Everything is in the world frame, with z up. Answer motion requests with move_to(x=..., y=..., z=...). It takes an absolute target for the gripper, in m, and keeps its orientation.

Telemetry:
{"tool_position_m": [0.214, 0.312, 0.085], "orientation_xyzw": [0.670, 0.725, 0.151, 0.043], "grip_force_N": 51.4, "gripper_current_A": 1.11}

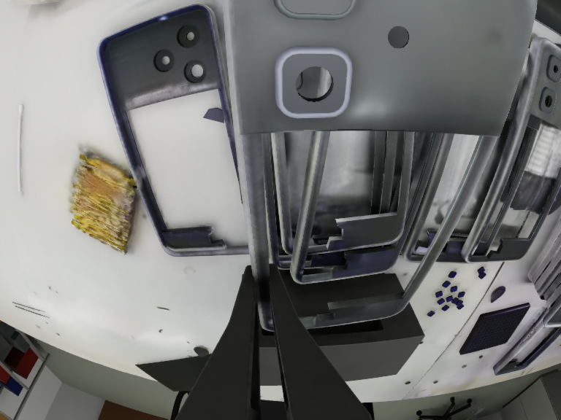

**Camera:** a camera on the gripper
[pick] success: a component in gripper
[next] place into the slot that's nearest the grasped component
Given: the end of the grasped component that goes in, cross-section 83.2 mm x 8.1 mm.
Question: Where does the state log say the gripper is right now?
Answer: [0.214, 0.312, 0.085]
